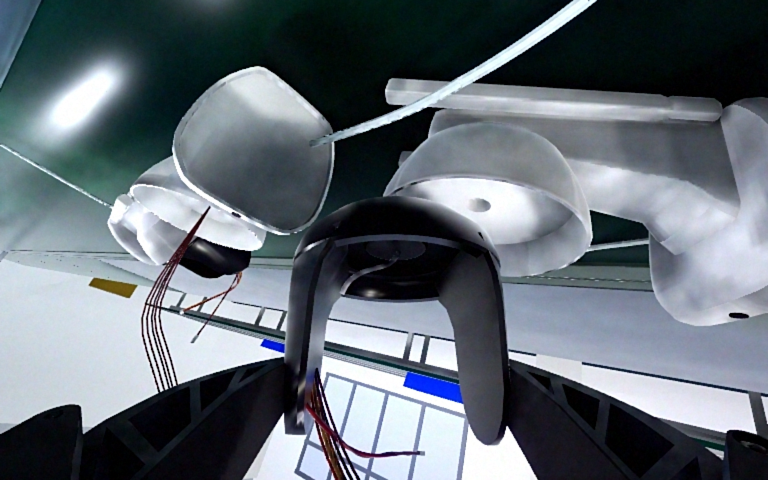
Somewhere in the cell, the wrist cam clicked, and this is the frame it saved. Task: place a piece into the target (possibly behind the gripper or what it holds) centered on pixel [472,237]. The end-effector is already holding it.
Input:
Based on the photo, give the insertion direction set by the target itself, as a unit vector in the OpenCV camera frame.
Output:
[0.26, -0.87, 0.42]
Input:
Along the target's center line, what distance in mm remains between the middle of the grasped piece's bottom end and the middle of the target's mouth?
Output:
8 mm
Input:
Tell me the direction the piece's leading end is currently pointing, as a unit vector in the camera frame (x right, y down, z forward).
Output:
[0.02, -0.90, 0.43]
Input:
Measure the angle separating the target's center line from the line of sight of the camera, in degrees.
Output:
61
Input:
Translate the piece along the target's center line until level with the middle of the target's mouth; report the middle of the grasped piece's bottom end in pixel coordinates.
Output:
[399, 220]
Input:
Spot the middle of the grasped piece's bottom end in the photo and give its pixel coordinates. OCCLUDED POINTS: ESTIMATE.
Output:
[395, 235]
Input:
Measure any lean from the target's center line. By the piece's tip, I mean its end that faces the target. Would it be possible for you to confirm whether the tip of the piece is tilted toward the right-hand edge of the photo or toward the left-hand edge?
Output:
It is tilted toward the left-hand edge.
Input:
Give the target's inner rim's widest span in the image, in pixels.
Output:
204
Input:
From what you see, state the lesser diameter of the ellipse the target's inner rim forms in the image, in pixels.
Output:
99
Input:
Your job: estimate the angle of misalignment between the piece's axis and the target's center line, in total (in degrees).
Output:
14
